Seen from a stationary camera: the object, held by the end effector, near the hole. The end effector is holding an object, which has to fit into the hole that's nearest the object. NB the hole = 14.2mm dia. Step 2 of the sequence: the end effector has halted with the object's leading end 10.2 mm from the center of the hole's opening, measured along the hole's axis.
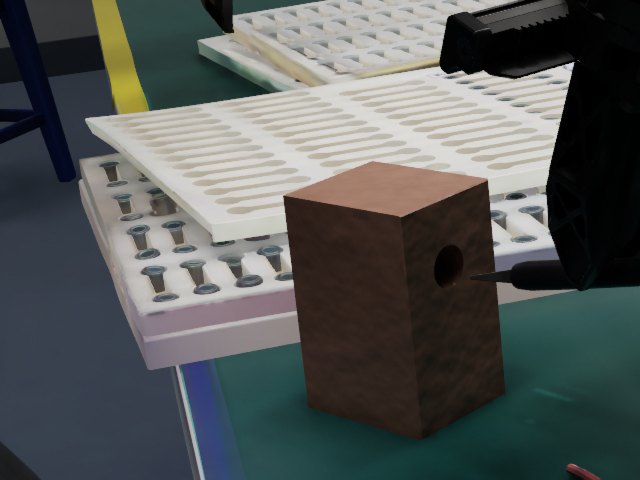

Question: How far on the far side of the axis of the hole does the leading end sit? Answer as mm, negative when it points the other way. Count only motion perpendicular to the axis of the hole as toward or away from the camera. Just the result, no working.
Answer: -0.6

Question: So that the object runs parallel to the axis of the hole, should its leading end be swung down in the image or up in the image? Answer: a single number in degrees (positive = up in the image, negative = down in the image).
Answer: +9

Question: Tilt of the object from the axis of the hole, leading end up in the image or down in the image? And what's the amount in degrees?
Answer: Down, 9°

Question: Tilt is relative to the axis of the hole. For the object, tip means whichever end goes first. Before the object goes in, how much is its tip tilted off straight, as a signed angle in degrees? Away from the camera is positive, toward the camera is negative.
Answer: +13°
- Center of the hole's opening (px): [448, 266]
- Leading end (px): [471, 277]
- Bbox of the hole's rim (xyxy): [434, 244, 463, 288]
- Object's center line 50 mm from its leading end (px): [581, 273]
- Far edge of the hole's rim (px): [462, 269]
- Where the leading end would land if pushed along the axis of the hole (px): [446, 272]
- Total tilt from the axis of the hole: 15°
